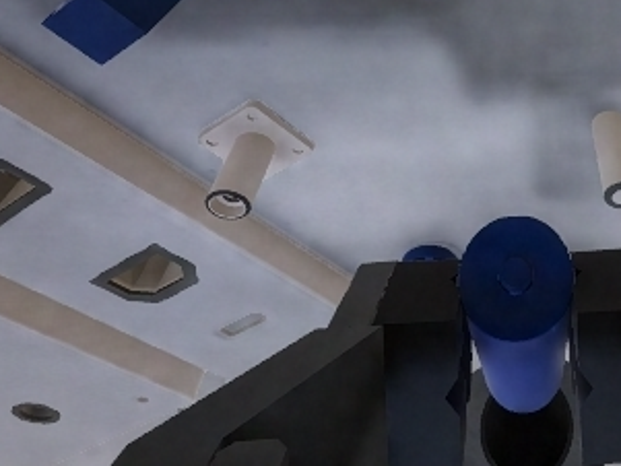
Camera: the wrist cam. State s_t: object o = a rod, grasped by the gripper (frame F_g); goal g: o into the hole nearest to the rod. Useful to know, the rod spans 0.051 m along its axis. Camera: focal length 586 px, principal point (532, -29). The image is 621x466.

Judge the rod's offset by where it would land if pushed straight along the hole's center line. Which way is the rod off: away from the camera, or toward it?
away
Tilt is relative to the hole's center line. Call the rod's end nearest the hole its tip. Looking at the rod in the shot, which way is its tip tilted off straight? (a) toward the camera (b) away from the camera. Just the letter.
b
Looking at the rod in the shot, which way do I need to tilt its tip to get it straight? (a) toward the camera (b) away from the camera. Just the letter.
a
